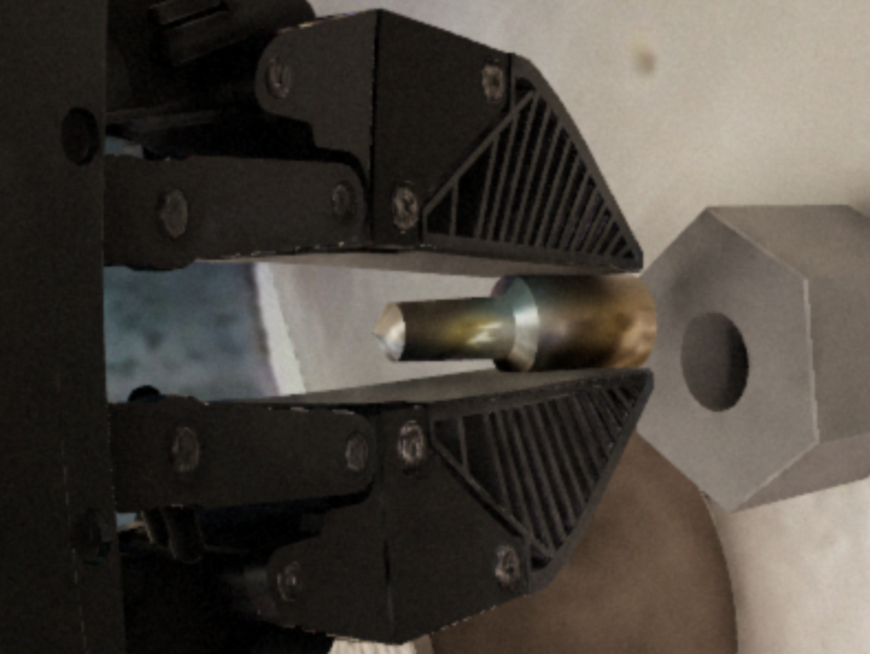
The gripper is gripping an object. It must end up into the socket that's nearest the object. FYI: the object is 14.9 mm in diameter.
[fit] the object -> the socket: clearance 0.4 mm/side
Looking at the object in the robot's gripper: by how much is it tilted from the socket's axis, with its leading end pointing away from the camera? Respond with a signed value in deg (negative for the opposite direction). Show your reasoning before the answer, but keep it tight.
If it were straight, the object would be seen about 51° from end-on
It's seen about 53° from end-on
Its rear end leans 53 - 51 = 2° further from the camera, so its leading end points nearer to the camera
Final answer: -2

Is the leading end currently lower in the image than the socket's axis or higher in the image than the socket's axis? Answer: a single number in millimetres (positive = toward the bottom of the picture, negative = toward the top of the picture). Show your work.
Leading end at [626, 321], socket at [713, 361]
Gap along the axis ≈ 10.7 mm
Pushed straight in, it lands at [677, 317]
Its miss has a component of 48.4 px toward the top of the picture
Scale that way ≈ 6.35 px/mm
Offset = 48.4 / 6.35 = 7.6 mm
Final answer: -7.6

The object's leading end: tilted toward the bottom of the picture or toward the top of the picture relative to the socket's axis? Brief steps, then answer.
Leading end at [626, 321]
30 mm back along its center line: [462, 329]
If it were straight, that would be at [466, 337]
The difference has a component of 8.9 px toward the top of the picture
At about 7.23 px/mm, that's 8.9 / 7.23 = 1.2 mm
Its rear end leans asin(1.2 / 30) = 2° that way, so its leading end points toward the bottom of the picture
Final answer: down

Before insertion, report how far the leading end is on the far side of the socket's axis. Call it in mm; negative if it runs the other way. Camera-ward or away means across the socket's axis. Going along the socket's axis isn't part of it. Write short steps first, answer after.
Leading end at [626, 321], socket at [713, 361]
Gap along the axis ≈ 10.7 mm
Pushed straight in, it lands at [677, 317]
Its miss has a component of 31.0 px further from the camera
Scale that way ≈ 4.16 px/mm
Offset = 31.0 / 4.16 = 7.5 mm
Final answer: 7.5

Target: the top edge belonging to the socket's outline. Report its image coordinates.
[708, 311]

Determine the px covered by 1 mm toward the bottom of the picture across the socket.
6.4
